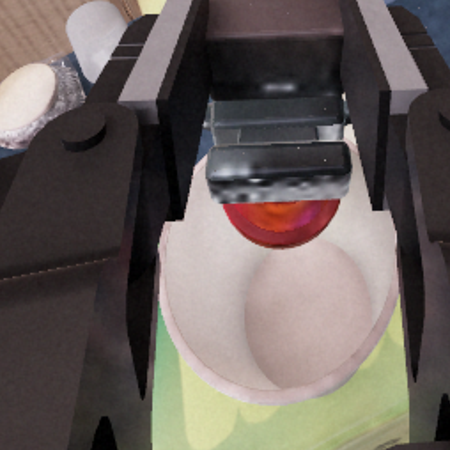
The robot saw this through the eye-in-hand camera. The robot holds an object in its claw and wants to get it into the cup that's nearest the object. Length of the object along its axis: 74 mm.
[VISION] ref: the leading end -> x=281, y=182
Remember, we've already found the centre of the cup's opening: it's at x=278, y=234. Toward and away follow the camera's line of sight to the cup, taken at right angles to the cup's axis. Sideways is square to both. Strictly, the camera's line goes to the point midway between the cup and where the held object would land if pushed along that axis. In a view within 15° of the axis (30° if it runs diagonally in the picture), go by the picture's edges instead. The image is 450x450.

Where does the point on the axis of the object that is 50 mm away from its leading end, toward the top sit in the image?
x=277, y=91
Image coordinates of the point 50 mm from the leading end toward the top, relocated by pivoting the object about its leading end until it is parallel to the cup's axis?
x=247, y=90
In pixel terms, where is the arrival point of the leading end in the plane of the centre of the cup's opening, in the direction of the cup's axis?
x=286, y=195
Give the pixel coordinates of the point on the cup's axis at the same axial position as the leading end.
x=273, y=221
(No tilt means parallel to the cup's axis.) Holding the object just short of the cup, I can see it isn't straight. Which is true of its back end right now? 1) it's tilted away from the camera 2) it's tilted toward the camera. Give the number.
2
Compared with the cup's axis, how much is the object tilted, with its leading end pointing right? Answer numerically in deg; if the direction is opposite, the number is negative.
-7
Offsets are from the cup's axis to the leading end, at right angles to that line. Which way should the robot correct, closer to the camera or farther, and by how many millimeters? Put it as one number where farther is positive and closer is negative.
-8.9 mm
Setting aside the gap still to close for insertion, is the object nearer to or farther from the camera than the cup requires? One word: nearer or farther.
farther
